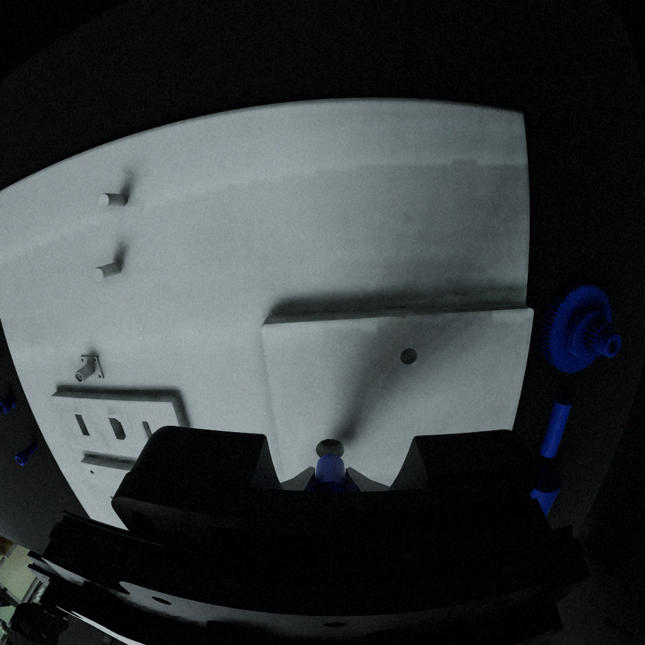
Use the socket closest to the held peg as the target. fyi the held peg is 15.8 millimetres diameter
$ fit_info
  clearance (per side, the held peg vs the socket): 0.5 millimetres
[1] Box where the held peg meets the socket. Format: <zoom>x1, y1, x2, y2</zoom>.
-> <zoom>270, 420, 430, 580</zoom>
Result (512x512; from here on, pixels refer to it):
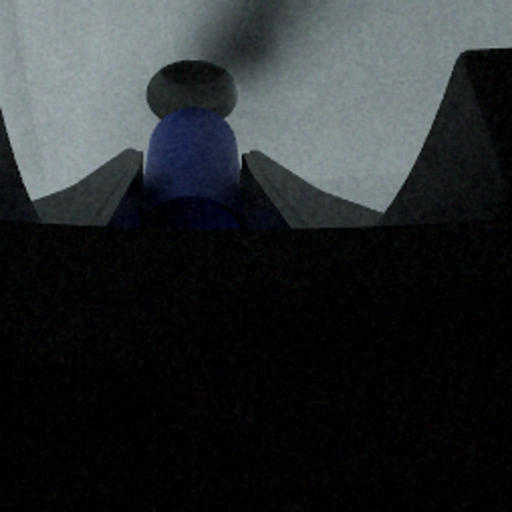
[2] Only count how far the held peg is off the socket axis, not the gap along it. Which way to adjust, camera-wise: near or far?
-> Near.
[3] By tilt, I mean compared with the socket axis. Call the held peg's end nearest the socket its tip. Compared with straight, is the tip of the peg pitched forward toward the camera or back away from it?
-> The tip is pitched back away from the camera.
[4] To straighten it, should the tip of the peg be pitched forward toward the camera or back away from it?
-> The tip should be pitched forward toward the camera.
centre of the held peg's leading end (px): [192, 148]
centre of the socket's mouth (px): [192, 95]
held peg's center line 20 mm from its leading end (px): [192, 183]
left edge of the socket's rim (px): [146, 95]
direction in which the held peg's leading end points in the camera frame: [0.03, 0.14, 0.99]
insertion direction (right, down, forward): [0.02, -0.31, 0.95]
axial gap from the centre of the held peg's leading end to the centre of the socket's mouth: 12.3 mm
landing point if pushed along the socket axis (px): [192, 104]
